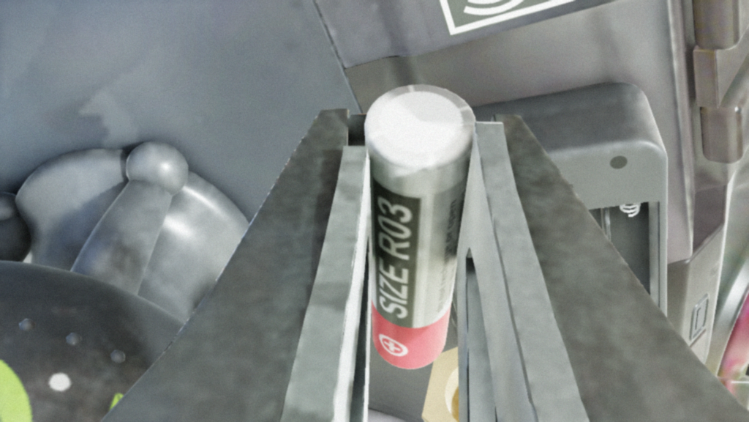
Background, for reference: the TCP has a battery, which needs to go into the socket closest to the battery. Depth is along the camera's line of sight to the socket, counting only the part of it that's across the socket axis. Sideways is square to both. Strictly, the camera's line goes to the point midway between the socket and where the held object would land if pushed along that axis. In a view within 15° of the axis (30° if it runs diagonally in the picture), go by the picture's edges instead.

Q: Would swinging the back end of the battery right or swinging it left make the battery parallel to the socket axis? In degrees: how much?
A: left, 14°
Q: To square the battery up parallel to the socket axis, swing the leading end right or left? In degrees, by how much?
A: right, 14°
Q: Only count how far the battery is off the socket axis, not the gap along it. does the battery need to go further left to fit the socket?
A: no
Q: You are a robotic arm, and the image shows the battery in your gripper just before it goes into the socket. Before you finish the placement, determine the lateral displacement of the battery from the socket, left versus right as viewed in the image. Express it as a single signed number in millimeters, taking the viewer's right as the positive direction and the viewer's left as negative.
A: -6.6 mm
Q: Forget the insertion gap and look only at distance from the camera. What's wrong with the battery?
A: Too close to the camera.
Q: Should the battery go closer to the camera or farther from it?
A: Farther
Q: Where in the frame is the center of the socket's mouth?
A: [482, 392]
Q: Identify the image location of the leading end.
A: [408, 340]
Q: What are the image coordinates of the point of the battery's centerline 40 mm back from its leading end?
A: [419, 153]
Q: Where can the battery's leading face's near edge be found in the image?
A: [422, 370]
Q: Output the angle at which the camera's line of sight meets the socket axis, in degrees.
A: 22°
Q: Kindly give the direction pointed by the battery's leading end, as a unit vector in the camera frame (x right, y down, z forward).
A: [0.02, 0.59, 0.81]
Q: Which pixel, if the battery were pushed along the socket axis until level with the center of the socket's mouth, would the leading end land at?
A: [454, 418]
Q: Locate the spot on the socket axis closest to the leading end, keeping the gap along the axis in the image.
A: [444, 308]
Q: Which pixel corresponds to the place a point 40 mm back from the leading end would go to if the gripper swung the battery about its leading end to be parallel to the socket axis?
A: [309, 167]
